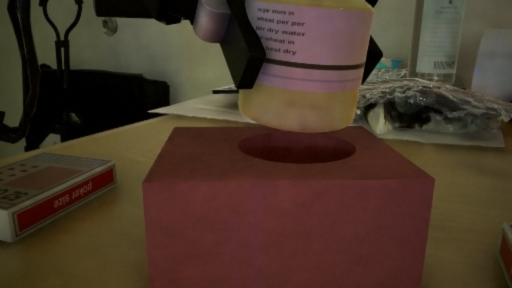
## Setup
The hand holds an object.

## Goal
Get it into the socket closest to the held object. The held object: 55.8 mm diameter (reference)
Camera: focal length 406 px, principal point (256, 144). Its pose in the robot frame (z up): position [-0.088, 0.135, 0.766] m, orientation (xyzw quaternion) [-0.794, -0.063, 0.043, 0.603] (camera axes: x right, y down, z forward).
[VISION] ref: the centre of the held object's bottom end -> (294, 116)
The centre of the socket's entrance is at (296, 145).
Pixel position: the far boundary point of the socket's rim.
(296, 131)
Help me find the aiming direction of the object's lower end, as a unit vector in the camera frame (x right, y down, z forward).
[-0.09, 0.93, 0.36]
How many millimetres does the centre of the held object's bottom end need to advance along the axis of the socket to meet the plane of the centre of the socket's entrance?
15.3 mm
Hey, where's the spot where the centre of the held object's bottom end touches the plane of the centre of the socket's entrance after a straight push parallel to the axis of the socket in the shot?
(293, 146)
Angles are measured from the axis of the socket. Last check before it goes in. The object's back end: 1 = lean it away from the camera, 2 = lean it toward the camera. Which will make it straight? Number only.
1
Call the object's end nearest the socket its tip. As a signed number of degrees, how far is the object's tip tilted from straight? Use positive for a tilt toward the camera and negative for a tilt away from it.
-5°
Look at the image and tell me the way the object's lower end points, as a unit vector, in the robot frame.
[-0.09, 0.08, -0.99]
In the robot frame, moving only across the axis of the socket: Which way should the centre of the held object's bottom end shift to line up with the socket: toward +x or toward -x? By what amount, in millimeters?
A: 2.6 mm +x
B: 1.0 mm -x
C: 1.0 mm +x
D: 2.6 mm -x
C
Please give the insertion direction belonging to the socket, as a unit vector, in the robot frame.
[0.00, 0.00, -1.00]
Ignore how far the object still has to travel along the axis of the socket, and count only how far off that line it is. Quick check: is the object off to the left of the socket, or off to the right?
It's off to the left.
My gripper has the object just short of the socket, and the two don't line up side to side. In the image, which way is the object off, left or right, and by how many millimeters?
Left, 1.2 mm
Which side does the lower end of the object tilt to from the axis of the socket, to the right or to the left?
Left
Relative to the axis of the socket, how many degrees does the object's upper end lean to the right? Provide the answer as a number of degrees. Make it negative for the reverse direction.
+5
